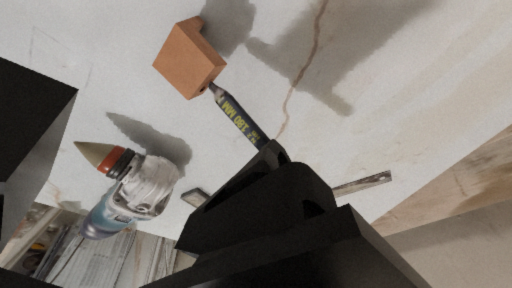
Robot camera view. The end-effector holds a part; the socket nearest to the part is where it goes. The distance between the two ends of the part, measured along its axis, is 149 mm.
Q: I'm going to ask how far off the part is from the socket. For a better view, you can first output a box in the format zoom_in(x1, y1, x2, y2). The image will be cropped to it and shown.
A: zoom_in(170, 40, 270, 140)
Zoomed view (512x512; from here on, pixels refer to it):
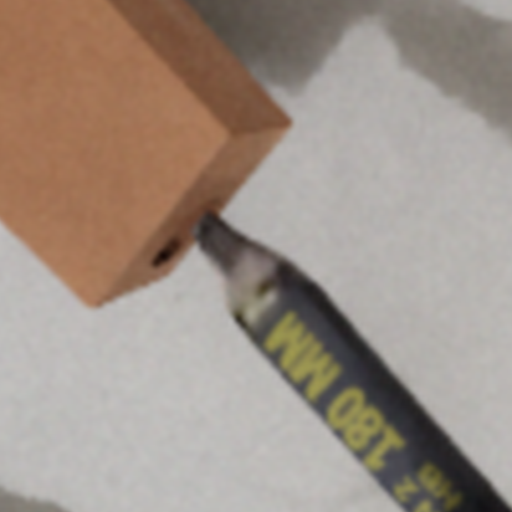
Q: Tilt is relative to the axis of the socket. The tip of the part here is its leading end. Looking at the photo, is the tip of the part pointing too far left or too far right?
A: It's pointing too far right.
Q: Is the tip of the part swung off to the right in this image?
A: Yes.
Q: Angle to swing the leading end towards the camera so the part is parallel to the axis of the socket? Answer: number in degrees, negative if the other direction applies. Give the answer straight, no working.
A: +4
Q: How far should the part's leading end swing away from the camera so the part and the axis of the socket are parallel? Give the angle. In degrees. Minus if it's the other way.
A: -4
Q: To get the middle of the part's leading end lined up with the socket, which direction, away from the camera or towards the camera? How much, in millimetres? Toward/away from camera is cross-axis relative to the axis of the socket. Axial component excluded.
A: Hard to tell from this view: probably between 0.0 mm and 14.0 mm away. A closer look or another angle would help.
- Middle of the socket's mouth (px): (184, 233)
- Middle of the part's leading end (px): (200, 220)
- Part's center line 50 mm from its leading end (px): (424, 473)
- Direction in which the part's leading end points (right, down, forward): [-0.66, -0.74, -0.15]
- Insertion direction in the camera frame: [-0.68, -0.70, -0.21]
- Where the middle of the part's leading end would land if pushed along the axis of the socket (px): (195, 216)
